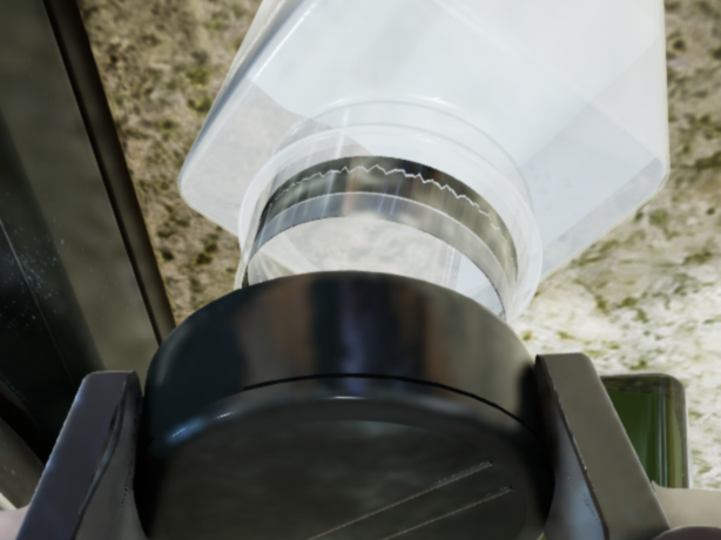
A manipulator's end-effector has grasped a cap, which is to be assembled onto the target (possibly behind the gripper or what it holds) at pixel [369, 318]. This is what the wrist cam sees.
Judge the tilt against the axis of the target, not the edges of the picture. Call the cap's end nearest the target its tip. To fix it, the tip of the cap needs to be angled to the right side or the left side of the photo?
It needs to be angled to the right side.

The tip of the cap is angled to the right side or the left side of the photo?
It is angled to the left side.

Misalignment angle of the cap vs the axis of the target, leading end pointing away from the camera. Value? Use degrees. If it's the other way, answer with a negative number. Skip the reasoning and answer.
-0.2

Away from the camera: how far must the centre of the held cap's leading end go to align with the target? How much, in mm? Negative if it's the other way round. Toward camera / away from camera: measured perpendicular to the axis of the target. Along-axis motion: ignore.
13.8

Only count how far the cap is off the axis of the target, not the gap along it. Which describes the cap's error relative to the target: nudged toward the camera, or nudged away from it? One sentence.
It's nudged toward the camera.
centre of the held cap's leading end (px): (339, 400)
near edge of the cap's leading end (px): (371, 267)
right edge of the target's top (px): (509, 352)
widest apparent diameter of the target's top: 287 px
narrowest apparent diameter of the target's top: 191 px
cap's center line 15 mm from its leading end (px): (341, 492)
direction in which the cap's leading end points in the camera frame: [0.02, -0.77, 0.64]
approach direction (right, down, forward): [0.24, -0.73, 0.64]
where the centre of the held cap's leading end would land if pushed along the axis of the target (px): (374, 260)
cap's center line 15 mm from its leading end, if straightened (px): (316, 488)
